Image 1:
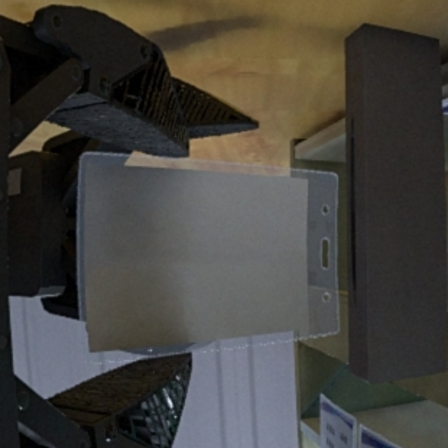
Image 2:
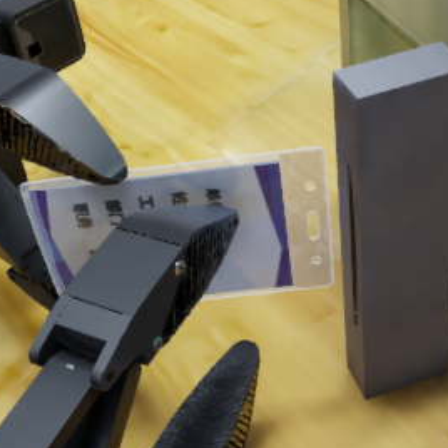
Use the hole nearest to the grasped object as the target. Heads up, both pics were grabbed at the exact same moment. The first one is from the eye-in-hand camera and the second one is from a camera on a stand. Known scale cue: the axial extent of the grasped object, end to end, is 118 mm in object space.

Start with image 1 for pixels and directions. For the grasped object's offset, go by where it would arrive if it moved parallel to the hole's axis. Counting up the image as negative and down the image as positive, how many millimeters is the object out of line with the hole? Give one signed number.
+19.8 mm
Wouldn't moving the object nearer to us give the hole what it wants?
No
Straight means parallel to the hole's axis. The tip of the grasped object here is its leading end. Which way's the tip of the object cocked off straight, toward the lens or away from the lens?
Away
